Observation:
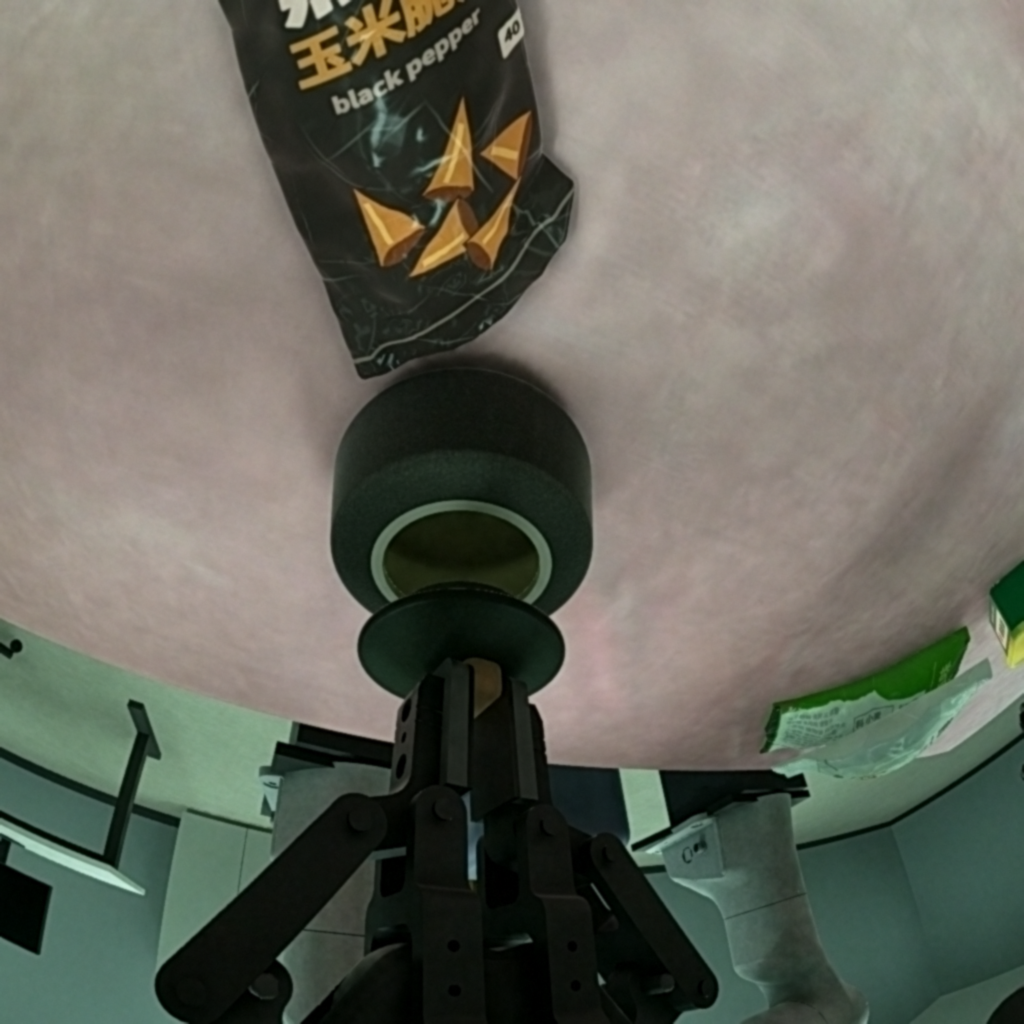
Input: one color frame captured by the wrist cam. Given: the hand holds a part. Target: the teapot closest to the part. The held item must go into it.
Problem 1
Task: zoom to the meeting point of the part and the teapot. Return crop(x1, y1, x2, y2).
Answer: crop(360, 450, 630, 720)
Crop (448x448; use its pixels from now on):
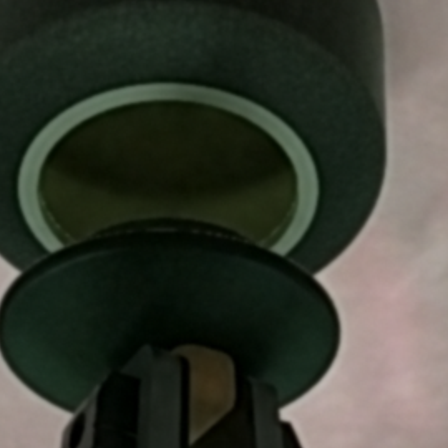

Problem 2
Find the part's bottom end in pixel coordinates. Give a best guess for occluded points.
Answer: (168, 292)

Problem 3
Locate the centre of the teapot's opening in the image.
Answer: (168, 201)

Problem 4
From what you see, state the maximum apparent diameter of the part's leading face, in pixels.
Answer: 230 px

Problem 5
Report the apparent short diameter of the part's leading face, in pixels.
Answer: 138 px

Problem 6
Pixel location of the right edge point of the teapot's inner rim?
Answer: (299, 202)

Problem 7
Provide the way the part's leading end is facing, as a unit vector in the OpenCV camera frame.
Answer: [-0.05, -0.65, 0.76]

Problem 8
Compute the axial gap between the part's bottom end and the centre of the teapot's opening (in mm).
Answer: 18.1 mm

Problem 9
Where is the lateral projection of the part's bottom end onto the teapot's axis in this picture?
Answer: (167, 275)

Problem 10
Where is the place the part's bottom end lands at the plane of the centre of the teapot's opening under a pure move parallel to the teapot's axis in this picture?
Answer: (168, 219)

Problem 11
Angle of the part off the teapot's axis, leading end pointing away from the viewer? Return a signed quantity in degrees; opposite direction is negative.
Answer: -1

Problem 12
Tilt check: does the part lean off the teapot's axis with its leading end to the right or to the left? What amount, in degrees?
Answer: Right, 1 degree

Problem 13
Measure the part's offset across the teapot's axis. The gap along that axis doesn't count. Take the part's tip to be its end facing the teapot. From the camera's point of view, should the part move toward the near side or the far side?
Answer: Toward the near side.
